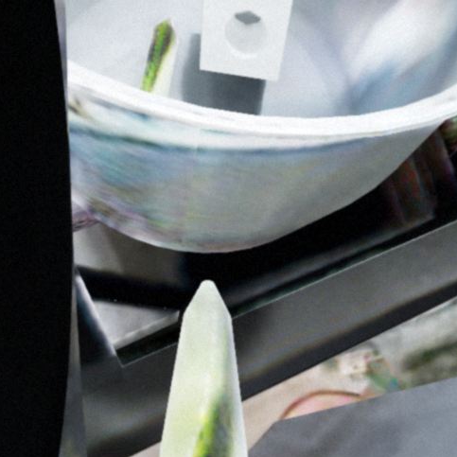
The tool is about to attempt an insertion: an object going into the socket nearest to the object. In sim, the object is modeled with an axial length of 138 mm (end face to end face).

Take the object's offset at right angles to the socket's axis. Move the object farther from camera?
No

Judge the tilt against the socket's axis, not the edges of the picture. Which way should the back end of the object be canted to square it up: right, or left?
It should be canted left.

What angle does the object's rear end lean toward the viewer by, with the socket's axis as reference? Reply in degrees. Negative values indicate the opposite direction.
1.6

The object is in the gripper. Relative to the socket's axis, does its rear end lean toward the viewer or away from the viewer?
Toward
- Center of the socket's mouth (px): (245, 35)
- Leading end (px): (208, 284)
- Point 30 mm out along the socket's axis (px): (242, 70)
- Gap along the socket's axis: 130 mm
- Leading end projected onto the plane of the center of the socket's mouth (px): (233, 73)
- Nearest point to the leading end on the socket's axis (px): (224, 248)
